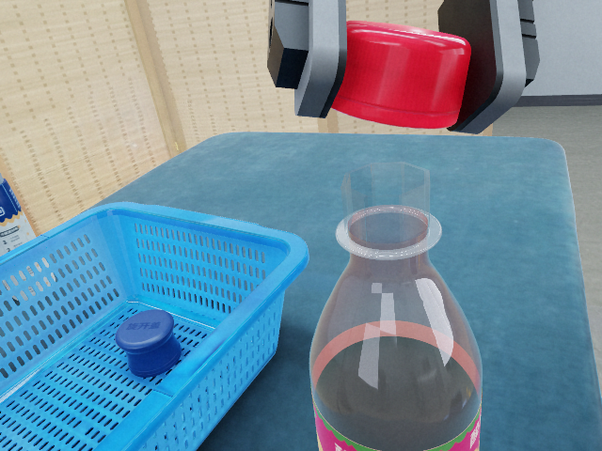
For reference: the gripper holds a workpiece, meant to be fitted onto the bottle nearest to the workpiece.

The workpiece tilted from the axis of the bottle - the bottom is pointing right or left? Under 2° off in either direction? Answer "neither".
left
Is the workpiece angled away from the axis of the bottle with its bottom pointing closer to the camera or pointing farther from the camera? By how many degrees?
closer, 3.5°
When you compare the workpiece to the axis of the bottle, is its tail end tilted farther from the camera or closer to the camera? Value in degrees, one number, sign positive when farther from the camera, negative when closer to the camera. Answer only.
+3.5
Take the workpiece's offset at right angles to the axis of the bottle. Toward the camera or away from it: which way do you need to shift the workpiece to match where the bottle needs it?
Away
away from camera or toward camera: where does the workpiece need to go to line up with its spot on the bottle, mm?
away from camera, 13.1 mm
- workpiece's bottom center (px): (387, 109)
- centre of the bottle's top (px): (385, 178)
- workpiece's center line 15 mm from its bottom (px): (402, 42)
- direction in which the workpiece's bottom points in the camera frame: [-0.13, 0.88, 0.46]
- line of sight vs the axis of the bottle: 66.3°
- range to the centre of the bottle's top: 13.3 cm
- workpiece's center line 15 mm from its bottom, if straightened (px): (385, 42)
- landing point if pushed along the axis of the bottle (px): (390, 198)
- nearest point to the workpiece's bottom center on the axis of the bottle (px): (382, 96)
